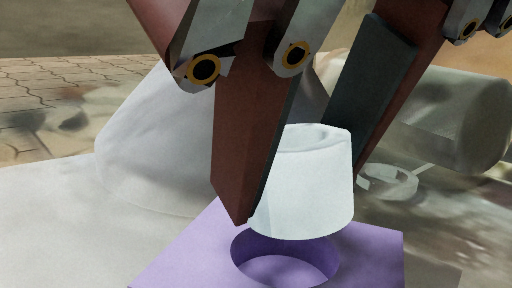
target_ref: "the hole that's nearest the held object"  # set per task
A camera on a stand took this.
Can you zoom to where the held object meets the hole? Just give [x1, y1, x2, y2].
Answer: [200, 58, 430, 288]
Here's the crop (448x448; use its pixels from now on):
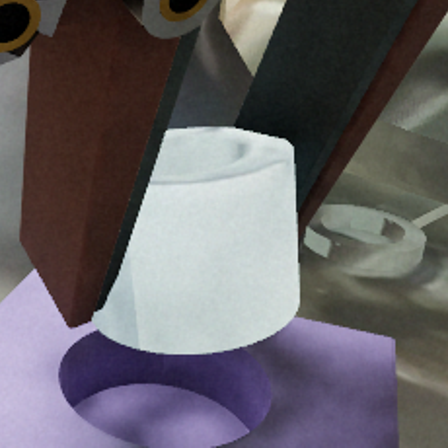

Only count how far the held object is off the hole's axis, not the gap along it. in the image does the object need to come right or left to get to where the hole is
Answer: left

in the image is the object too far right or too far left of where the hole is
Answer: too far right

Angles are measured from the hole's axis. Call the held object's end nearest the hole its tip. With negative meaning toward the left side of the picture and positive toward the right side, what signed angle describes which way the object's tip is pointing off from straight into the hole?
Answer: +10°

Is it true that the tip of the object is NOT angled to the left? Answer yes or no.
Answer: yes

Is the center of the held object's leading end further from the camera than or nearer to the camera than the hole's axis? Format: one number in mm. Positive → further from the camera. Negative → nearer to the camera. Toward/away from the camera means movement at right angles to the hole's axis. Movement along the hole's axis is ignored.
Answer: -0.5

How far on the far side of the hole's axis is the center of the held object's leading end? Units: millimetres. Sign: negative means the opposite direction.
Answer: -0.5

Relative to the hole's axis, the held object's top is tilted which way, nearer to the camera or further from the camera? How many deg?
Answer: 1° further

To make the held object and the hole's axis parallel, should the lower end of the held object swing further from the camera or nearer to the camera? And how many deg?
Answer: 1° further

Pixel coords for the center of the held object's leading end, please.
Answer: [192, 298]

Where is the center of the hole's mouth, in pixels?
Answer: [164, 376]

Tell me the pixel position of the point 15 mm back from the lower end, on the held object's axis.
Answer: [185, 222]

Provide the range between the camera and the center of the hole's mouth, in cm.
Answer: 14.7 cm

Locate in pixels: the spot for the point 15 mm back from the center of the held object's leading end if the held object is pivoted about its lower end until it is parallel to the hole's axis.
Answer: [200, 223]

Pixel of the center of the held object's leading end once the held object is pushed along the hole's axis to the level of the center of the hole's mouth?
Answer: [183, 380]
